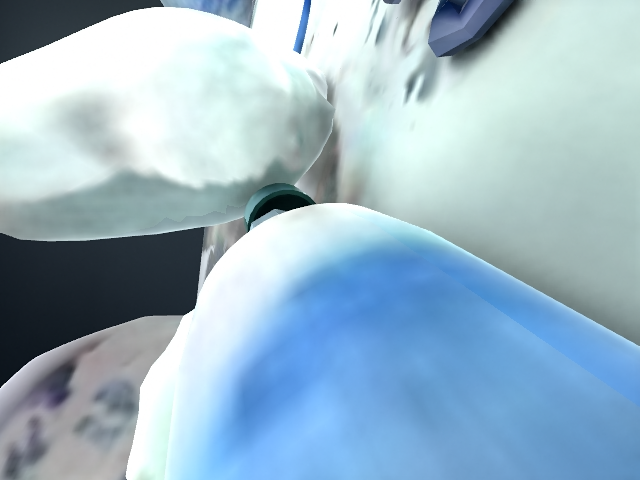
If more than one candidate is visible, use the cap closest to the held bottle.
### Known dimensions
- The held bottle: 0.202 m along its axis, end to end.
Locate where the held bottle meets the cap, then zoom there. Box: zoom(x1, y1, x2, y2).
zoom(80, 60, 430, 410)
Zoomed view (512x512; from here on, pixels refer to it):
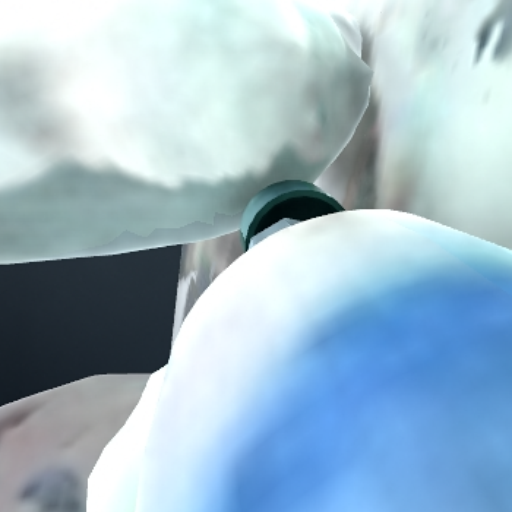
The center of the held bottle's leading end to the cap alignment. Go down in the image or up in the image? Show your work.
Leading end at (291, 263), cap at (302, 244)
Gap along the axis ≈ 3.0 mm
Pushed straight in, it lands at (288, 259)
Its miss has a component of 12.7 px down in the image
Scale that way ≈ 3.0 px/mm
Offset = 12.7 / 3.0 = 4.2 mm
Answer: up
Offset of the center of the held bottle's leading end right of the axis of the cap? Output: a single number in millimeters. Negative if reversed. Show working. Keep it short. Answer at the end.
Leading end at (291, 263), cap at (302, 244)
Gap along the axis ≈ 3.0 mm
Pushed straight in, it lands at (288, 259)
Its miss has a component of 14.3 px left
Scale that way ≈ 3.22 px/mm
Offset = 14.3 / 3.22 = 4.4 mm
Answer: -4.4
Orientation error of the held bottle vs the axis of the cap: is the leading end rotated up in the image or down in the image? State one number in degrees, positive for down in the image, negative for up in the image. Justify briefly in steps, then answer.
Leading end at (291, 263)
50 mm back along its center line: (347, 366)
If it were straight, that would be at (351, 363)
The difference has a component of 2.1 px down in the image
At about 4.1 px/mm, that's 2.1 / 4.1 = 0.5 mm
Its rear end leans asin(0.5 / 50) = 1° that way, so its leading end points up in the image
Answer: -1
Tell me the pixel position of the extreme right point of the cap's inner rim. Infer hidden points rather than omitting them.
(348, 237)
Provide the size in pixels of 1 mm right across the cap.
3.2
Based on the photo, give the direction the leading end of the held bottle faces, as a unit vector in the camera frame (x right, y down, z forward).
[-0.35, -0.40, 0.85]
